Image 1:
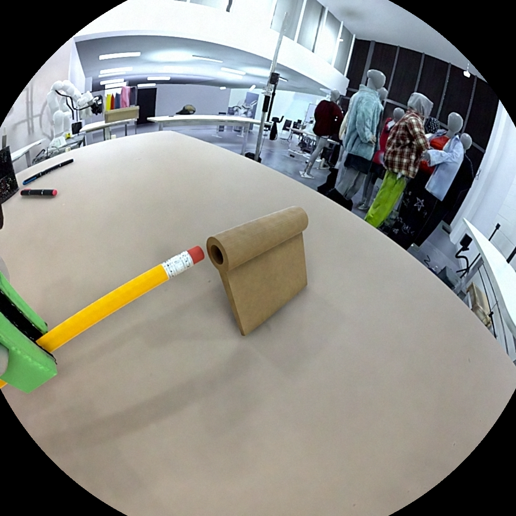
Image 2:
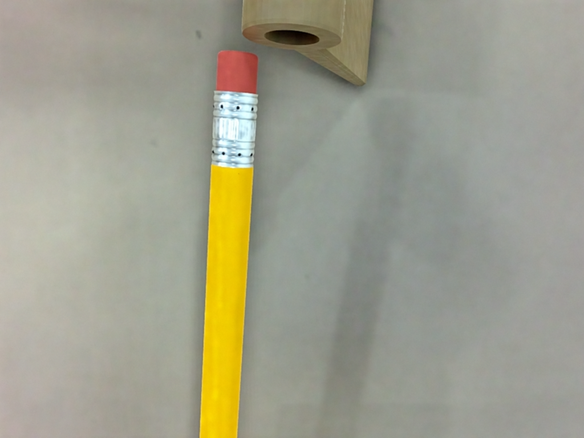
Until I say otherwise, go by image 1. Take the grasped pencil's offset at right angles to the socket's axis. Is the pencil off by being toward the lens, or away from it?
Away from the lens, 8.0 mm.
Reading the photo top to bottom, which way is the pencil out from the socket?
Toward the top
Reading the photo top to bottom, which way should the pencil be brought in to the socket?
Toward the bottom
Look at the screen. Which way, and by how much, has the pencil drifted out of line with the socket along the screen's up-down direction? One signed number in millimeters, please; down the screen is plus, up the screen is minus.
-3.8 mm
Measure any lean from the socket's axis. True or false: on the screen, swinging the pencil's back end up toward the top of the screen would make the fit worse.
False
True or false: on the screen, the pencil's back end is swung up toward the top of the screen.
False
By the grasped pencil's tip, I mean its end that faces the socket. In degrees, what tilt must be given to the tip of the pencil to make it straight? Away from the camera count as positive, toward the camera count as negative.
+4°
